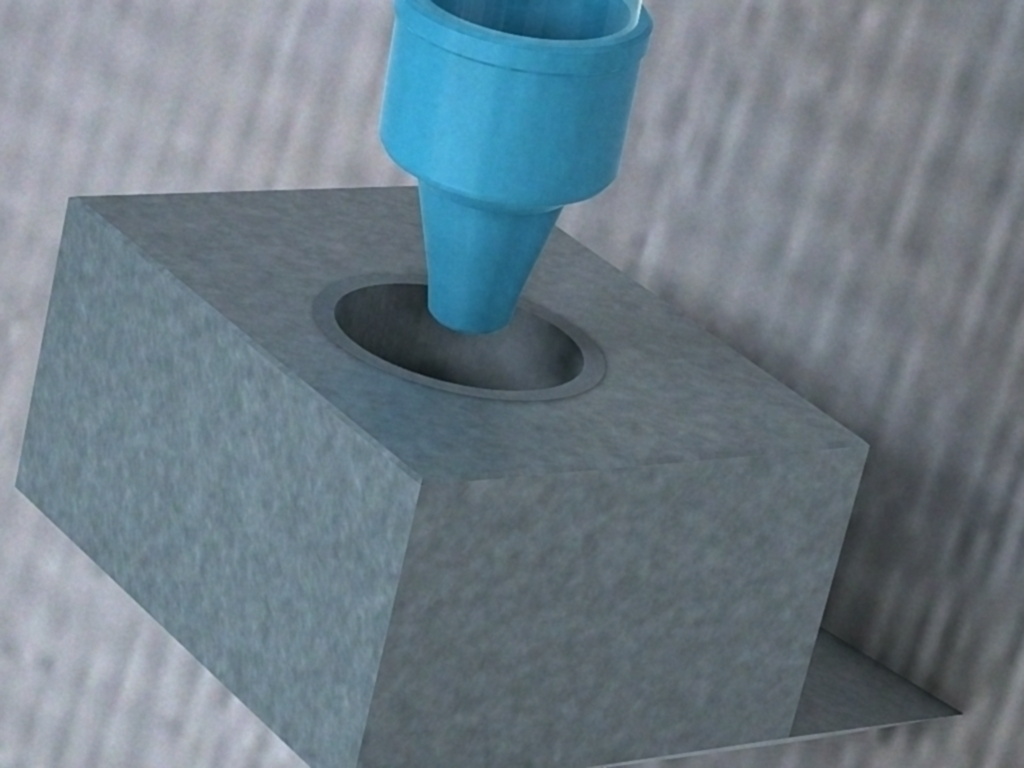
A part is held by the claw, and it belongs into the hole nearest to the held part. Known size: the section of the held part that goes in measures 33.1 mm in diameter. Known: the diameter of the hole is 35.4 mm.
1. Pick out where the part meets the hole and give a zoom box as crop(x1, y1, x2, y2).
crop(260, 0, 730, 470)
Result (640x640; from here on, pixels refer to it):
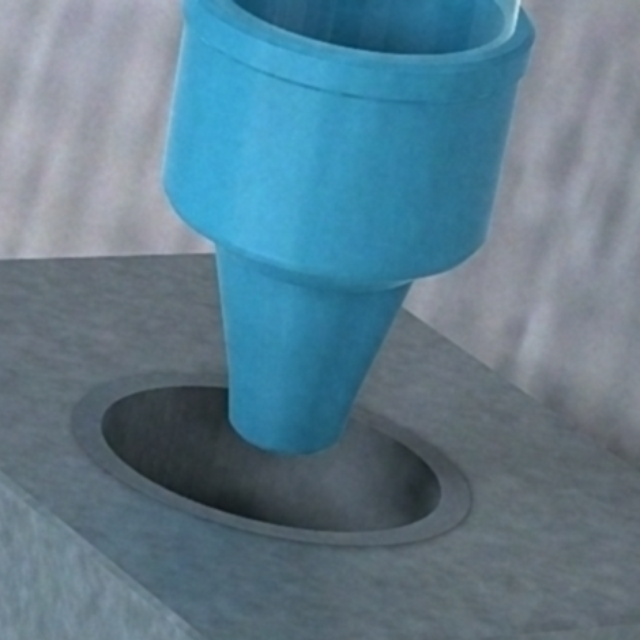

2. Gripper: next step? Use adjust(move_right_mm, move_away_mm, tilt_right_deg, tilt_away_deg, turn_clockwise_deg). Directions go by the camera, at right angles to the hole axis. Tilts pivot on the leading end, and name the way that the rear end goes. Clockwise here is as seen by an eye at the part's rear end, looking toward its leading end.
adjust(-0.7, -1.8, 3, 4, 0)
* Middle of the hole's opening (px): (271, 457)
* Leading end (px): (283, 434)
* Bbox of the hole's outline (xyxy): [101, 386, 440, 531]
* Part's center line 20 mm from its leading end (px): (315, 255)
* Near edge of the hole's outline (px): (256, 520)
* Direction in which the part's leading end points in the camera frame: [-0.16, 0.89, 0.43]
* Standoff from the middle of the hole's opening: 2 mm
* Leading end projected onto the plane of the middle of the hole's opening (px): (279, 452)
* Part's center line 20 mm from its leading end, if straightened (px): (325, 252)
